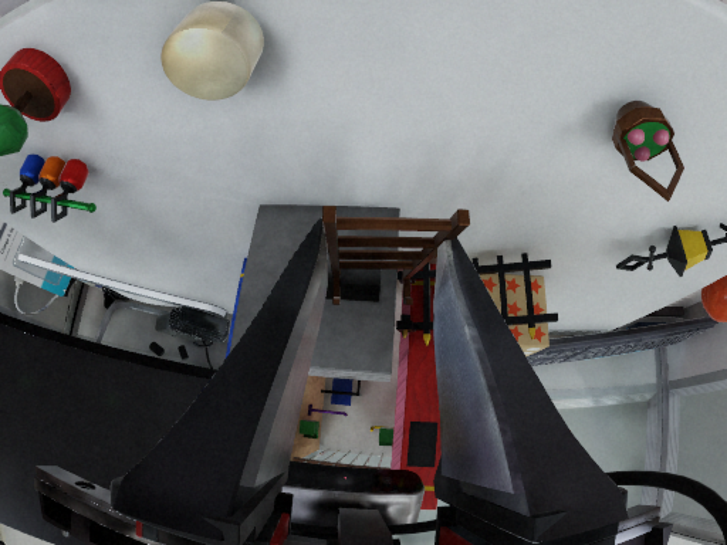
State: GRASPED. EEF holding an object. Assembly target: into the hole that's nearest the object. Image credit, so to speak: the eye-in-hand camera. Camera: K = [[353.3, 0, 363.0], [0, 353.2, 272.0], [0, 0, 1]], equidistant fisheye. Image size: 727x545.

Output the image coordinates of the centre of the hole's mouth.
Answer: (343, 282)
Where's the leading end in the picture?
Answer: (371, 287)
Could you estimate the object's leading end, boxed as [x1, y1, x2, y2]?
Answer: [333, 270, 409, 304]
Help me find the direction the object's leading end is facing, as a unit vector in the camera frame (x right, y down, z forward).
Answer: [-0.05, 0.17, 0.98]
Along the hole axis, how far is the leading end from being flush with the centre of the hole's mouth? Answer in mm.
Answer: 11.9 mm
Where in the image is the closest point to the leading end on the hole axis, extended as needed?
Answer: (340, 273)
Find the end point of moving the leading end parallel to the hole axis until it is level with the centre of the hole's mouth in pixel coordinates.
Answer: (372, 295)
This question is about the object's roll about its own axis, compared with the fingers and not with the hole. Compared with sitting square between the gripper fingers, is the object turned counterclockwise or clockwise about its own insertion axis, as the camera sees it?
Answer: Counterclockwise
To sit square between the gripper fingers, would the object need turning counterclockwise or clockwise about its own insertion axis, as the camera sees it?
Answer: Clockwise
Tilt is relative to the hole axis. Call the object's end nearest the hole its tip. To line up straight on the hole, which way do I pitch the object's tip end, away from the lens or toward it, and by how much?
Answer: Toward the lens, 13°
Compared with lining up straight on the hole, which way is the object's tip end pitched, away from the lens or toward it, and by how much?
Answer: Away from the lens, 13°
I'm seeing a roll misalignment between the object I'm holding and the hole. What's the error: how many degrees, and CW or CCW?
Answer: 5° CCW
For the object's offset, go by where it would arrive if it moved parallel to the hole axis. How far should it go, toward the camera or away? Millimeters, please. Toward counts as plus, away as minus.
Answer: -10.2 mm
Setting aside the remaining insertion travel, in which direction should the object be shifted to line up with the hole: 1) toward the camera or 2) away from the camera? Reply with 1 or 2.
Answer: 2
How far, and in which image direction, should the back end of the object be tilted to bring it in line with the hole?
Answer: 4° to the left
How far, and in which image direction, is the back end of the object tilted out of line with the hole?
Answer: 4° to the right
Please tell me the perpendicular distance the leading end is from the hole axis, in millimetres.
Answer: 16.0
